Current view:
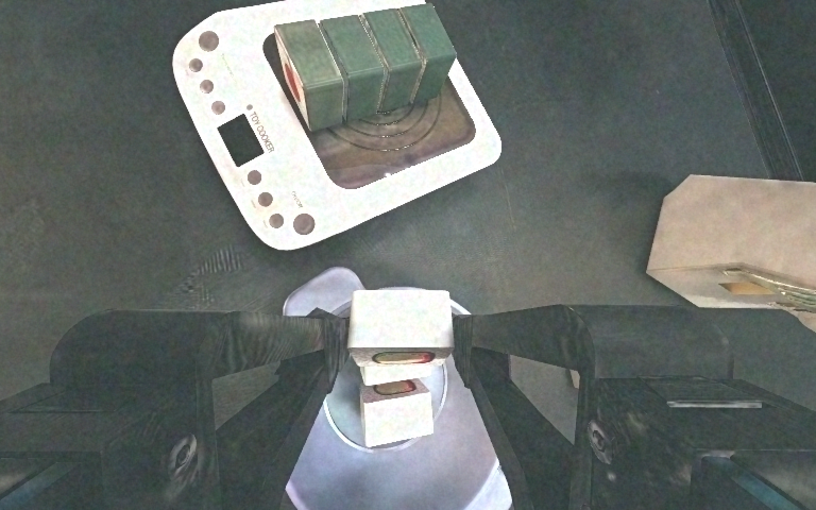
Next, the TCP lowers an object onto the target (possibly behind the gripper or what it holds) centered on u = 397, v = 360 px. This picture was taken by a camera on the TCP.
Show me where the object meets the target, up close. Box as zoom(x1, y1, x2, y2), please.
zoom(280, 270, 520, 510)
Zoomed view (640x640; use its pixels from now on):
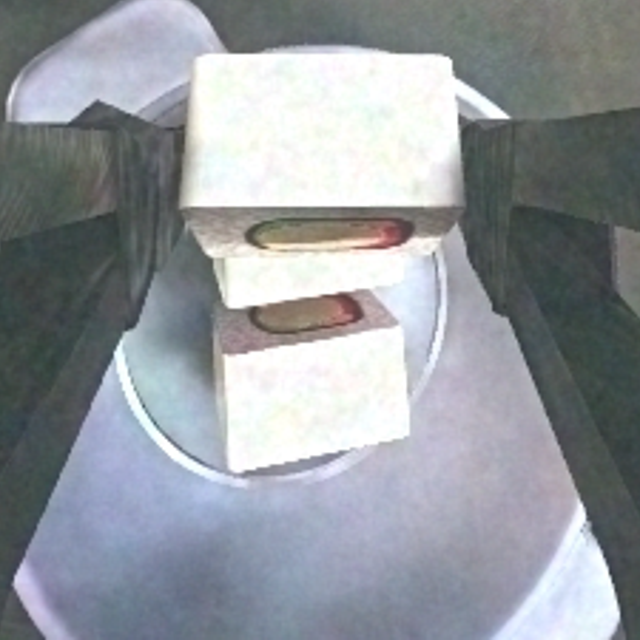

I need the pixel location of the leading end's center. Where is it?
(320, 267)

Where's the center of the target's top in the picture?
(314, 241)

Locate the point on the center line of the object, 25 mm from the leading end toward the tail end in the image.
(323, 242)

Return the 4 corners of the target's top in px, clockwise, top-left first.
(222, 198), (392, 177), (402, 283), (229, 311)

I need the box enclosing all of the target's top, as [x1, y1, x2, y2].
[222, 177, 402, 311]

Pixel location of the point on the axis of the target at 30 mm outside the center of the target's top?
(352, 280)

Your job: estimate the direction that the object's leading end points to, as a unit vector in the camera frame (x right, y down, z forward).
[-0.04, 0.52, 0.85]

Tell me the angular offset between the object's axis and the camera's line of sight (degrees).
8

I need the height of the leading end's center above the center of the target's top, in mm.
11.4

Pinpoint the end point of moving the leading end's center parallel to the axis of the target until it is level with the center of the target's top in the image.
(307, 254)

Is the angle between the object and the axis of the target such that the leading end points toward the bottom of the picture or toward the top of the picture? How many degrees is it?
22 degrees down

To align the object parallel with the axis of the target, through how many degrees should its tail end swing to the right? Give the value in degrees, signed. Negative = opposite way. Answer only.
11

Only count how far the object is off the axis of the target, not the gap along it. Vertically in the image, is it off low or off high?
Low

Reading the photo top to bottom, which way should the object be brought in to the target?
Toward the top
